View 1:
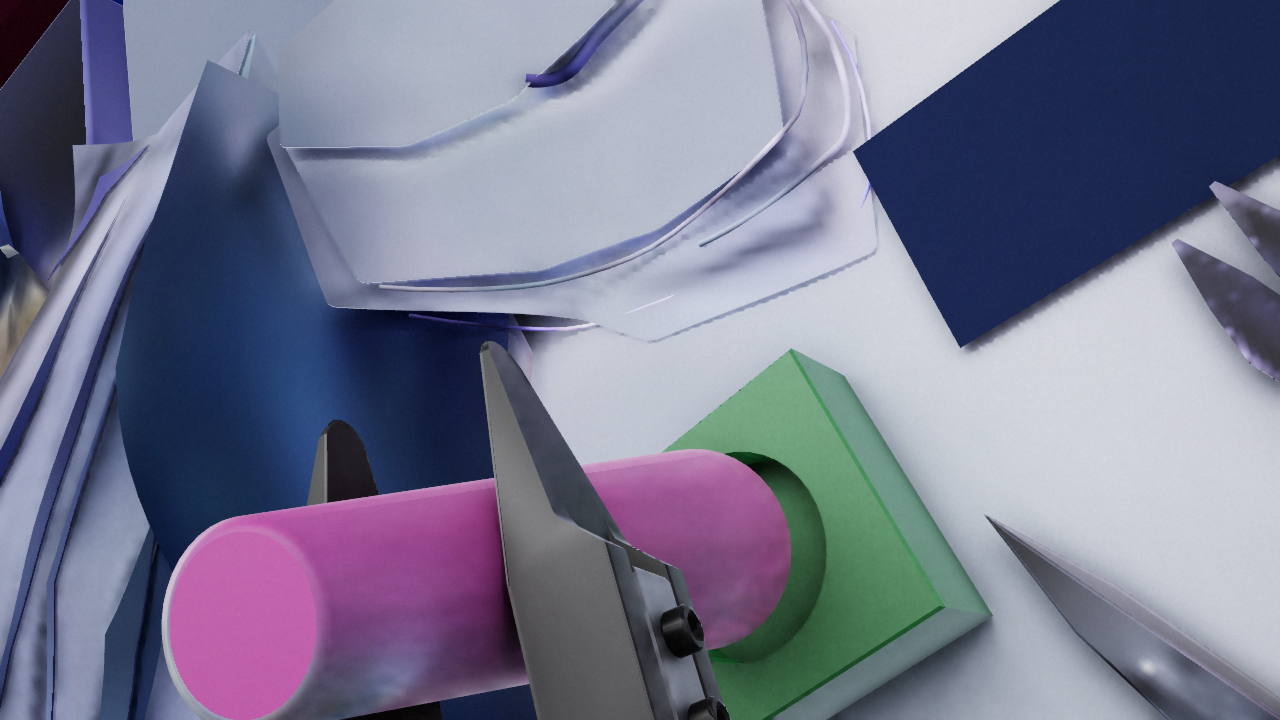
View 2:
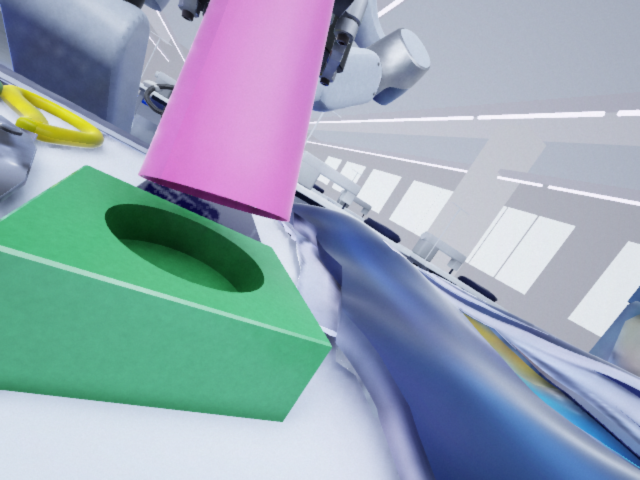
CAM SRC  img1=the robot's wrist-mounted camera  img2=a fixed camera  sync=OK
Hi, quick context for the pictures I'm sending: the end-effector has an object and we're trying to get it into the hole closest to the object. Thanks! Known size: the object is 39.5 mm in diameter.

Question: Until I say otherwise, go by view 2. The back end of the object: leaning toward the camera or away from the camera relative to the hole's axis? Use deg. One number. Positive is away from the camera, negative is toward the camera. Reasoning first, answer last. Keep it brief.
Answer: If it were straight, the object would be seen about 79° from end-on
It's seen about 93° from end-on
Its back end leans 93 - 79 = 14° away from the camera, so its leading end points toward the camera
Answer: 14
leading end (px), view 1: [693, 548]
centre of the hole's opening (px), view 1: [732, 554]
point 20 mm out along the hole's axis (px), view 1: [677, 544]
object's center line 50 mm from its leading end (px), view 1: [593, 566]
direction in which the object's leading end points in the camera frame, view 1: [0.36, 0.11, 0.93]
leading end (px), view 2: [219, 201]
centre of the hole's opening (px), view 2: [194, 245]
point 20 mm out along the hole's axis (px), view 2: [228, 182]
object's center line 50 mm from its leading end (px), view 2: [270, 28]
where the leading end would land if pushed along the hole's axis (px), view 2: [194, 245]
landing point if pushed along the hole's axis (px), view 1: [732, 555]
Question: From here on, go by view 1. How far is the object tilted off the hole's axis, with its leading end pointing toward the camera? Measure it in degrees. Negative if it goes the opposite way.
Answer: -18
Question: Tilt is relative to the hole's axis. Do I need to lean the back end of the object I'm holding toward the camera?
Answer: No.
